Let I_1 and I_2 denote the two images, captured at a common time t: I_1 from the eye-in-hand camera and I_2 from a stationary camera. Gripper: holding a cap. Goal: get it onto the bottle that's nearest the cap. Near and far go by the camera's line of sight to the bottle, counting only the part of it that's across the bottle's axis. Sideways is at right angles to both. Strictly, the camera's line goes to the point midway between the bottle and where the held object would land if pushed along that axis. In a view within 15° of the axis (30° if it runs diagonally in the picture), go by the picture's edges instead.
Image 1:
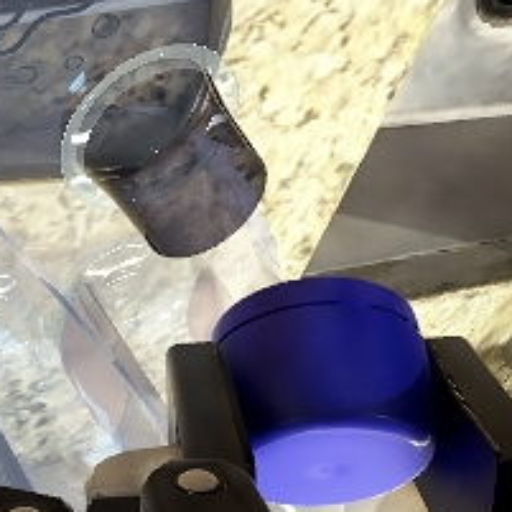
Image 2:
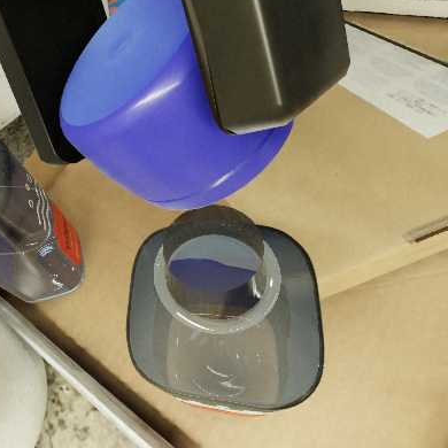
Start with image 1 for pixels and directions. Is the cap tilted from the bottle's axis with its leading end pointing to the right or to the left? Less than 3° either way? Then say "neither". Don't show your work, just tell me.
right

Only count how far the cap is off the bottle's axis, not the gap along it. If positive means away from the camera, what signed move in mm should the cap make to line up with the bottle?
+5.8 mm

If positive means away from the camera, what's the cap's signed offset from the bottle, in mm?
-5.8 mm
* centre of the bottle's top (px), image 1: (207, 205)
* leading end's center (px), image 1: (312, 329)
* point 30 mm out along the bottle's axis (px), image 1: (308, 339)
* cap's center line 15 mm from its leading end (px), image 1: (322, 424)
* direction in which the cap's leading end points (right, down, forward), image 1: [-0.04, -0.89, 0.46]
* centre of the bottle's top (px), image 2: (210, 245)
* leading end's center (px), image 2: (205, 136)
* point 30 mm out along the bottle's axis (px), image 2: (204, 172)
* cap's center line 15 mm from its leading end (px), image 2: (152, 79)
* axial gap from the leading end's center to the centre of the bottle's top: 32.0 mm
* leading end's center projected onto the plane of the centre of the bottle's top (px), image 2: (211, 223)
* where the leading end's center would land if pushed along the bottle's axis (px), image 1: (201, 183)

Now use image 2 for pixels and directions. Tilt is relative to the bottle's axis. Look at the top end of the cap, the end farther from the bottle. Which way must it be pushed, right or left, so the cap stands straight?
Right
